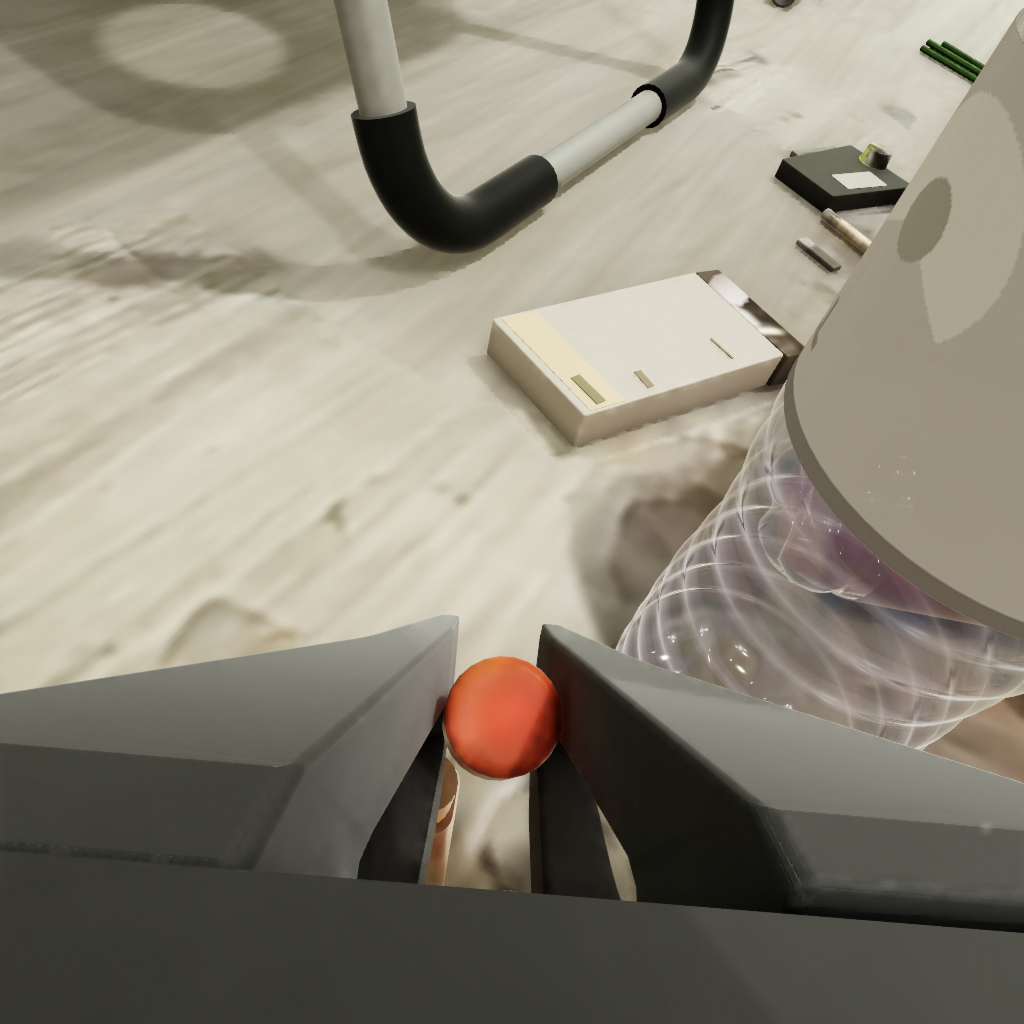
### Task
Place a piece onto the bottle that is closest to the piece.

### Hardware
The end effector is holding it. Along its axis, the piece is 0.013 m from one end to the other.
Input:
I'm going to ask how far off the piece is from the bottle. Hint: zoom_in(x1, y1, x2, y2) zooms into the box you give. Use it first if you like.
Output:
zoom_in(260, 550, 610, 900)
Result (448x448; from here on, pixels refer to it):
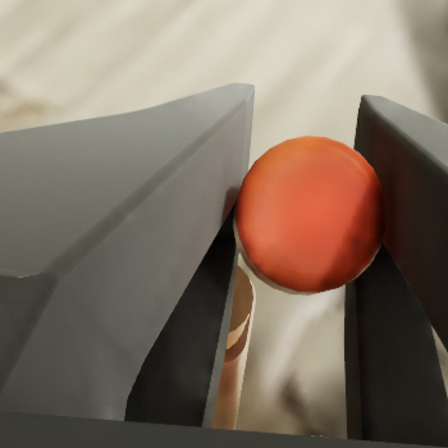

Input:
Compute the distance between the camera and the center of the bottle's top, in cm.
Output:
12.1 cm

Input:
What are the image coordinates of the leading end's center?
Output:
(302, 221)

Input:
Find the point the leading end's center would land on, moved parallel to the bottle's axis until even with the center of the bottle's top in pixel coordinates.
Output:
(256, 325)

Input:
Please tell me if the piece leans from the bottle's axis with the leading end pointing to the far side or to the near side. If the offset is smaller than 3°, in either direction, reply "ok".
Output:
Far side

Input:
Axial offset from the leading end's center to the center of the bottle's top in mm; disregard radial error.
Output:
35.4 mm

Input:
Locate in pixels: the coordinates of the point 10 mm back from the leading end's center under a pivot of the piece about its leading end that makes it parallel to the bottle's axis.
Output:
(321, 178)

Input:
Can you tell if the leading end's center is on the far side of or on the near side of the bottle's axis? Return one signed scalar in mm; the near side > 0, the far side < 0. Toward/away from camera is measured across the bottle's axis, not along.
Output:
1.6

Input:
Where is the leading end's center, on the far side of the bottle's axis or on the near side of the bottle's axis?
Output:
Near side

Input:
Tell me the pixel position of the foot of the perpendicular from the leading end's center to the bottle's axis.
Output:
(247, 183)

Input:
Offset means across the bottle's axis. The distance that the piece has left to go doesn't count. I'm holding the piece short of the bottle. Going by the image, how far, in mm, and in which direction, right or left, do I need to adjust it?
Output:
6.0 mm, left

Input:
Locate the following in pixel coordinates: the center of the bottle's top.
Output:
(215, 296)

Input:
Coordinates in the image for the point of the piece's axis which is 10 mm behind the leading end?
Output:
(310, 213)
